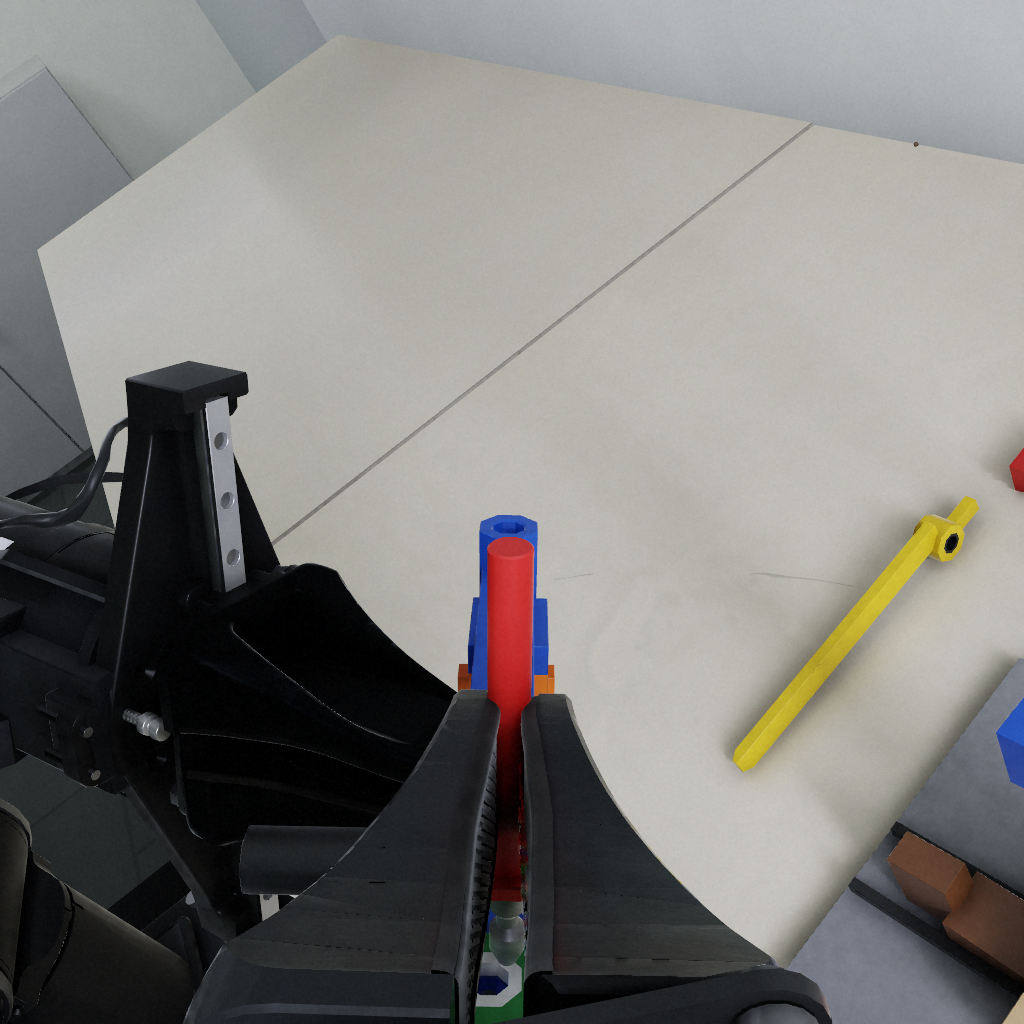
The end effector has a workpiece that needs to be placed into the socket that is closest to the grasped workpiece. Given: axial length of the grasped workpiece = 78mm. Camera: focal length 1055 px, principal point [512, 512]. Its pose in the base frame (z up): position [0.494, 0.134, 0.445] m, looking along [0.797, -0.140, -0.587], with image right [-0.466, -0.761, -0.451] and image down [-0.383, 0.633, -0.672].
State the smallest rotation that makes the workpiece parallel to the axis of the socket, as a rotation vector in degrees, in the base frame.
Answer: [1, 0, 0]
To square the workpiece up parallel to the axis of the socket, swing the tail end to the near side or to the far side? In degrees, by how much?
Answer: 0°
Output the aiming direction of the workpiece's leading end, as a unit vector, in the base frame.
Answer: [0.00, 0.52, -0.86]
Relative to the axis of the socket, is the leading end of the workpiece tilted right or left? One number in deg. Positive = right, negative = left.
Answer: 0
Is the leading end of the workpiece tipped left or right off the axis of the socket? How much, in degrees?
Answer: 0°
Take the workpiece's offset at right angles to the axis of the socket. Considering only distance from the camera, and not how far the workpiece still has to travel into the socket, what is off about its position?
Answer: It is too far from the camera
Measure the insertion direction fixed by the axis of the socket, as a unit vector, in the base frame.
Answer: [0.00, 0.53, -0.85]
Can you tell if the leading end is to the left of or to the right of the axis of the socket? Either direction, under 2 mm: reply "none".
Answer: Right
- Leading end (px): [506, 959]
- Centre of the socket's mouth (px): [488, 979]
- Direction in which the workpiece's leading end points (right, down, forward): [-0.01, 0.90, 0.43]
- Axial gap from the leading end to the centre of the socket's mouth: 2.7 mm
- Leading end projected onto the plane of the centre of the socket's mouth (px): [506, 971]
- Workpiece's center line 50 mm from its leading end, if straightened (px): [511, 713]
